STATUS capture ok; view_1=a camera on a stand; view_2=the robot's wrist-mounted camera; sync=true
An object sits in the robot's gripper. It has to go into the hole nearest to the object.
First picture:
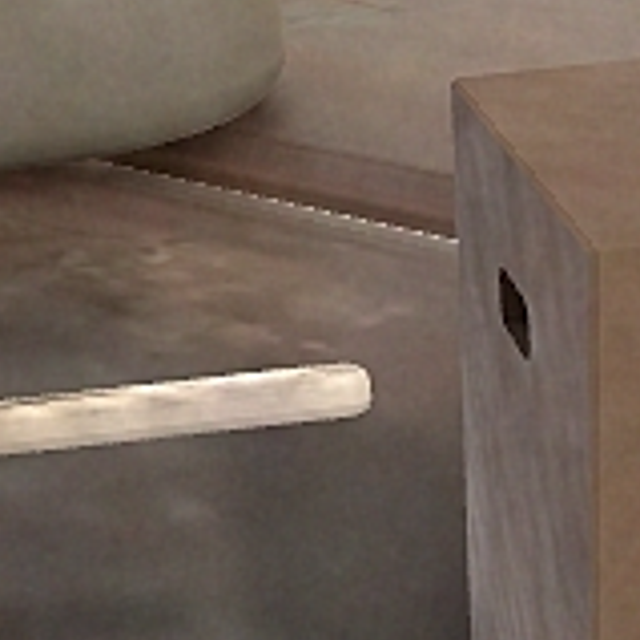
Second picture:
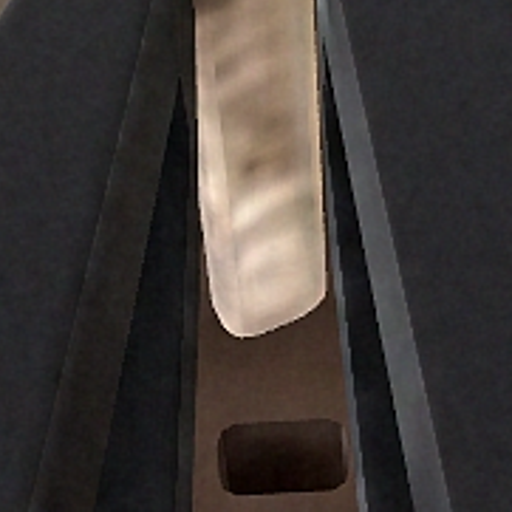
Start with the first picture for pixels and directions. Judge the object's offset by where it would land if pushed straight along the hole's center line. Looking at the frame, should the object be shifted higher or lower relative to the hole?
Higher
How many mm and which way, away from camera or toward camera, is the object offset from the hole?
2.4 mm away from the camera.
